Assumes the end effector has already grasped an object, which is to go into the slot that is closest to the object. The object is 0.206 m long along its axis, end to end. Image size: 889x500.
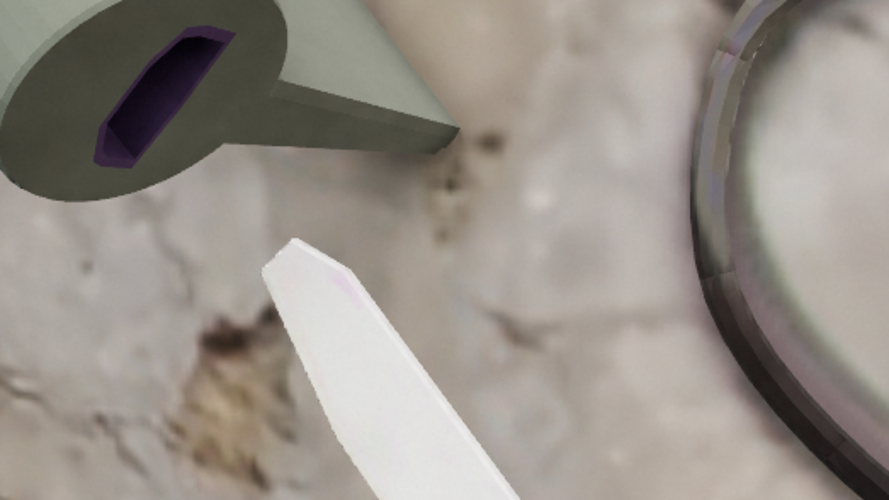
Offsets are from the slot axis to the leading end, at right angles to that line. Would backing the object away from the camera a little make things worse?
Yes

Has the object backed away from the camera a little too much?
Yes

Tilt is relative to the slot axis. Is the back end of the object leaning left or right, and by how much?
Left, 3°

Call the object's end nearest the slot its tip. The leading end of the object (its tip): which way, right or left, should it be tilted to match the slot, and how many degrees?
Left, 3°

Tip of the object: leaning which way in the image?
Right
